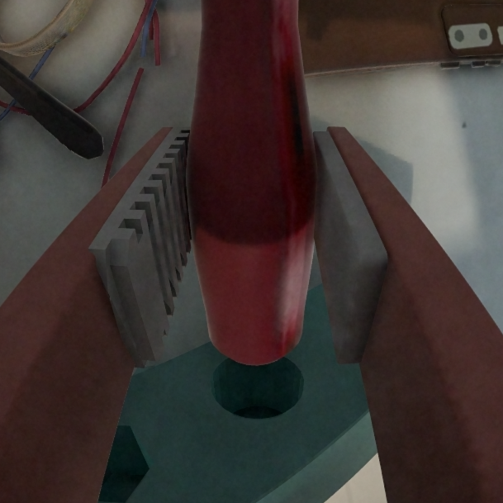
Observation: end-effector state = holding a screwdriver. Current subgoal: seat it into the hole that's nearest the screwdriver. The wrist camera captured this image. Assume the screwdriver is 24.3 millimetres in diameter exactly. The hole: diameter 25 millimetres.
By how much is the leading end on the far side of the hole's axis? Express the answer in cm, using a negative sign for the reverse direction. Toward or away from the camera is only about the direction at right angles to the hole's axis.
+0.2

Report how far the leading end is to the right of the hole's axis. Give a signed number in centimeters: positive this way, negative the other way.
0.0

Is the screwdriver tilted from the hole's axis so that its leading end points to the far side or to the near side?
far side

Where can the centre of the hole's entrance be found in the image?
x=257, y=382

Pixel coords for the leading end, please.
x=255, y=339

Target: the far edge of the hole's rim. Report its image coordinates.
x=257, y=350

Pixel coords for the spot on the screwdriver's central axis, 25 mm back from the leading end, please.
x=253, y=259

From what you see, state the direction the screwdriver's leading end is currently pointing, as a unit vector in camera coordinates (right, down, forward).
[0.00, 0.91, 0.41]

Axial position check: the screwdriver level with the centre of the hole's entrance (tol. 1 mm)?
no

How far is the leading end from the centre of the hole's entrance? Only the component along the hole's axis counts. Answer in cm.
1.4 cm

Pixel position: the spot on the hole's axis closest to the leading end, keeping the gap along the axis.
x=257, y=344

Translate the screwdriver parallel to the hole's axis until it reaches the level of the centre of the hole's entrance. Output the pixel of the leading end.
x=256, y=377
